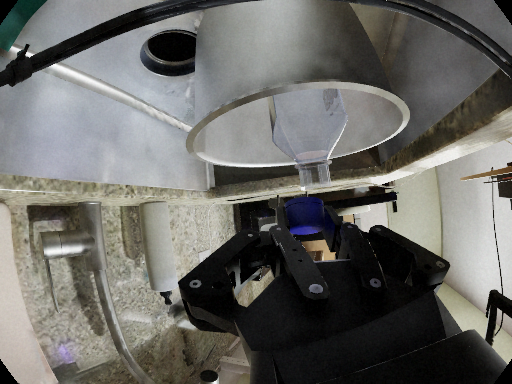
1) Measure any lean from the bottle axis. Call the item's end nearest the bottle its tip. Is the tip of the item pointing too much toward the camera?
No

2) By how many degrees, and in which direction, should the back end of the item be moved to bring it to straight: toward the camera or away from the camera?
21°, away from the camera

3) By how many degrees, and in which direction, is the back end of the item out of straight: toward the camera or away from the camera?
21°, toward the camera

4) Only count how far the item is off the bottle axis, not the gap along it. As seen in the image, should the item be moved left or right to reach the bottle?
Right
